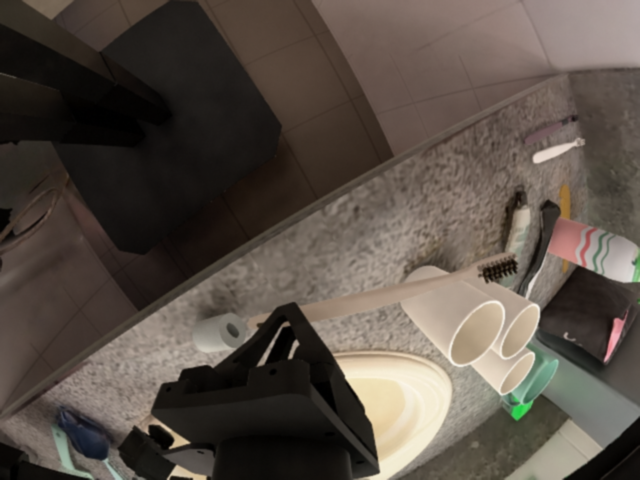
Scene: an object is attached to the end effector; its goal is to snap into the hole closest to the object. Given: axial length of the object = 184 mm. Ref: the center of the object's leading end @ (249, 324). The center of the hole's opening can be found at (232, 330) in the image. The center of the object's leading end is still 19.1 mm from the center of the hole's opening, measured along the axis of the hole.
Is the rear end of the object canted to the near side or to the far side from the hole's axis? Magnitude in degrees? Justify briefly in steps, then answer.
Leading end at (249, 324)
50 mm back along its center line: (312, 312)
If it were straight, that would be at (305, 309)
The difference has a component of 7.0 px to the far side
At about 0.83 px/mm, that's 7.0 / 0.83 = 8.4 mm
Its rear end leans asin(8.4 / 50) = 10° that way, so its leading end points to the near side
Answer: far side, 10°
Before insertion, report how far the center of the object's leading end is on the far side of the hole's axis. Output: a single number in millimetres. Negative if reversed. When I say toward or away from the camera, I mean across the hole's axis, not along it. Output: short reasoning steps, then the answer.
Leading end at (249, 324), hole at (232, 330)
Gap along the axis ≈ 19.1 mm
Pushed straight in, it lands at (232, 328)
Its miss has a component of 0.4 px to the near side
Scale that way ≈ 0.95 px/mm
Offset = 0.4 / 0.95 = 0.4 mm
Answer: -0.4
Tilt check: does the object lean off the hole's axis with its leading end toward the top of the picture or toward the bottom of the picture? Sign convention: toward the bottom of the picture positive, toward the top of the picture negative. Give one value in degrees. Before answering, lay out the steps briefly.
Leading end at (249, 324)
50 mm back along its center line: (312, 312)
If it were straight, that would be at (305, 309)
The difference has a component of 5.0 px toward the bottom of the picture
At about 1.57 px/mm, that's 5.0 / 1.57 = 3.2 mm
Its rear end leans asin(3.2 / 50) = 4° that way, so its leading end points toward the top of the picture
Answer: -4
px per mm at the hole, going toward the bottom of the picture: 1.3
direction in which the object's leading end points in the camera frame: [-0.92, 0.28, 0.28]
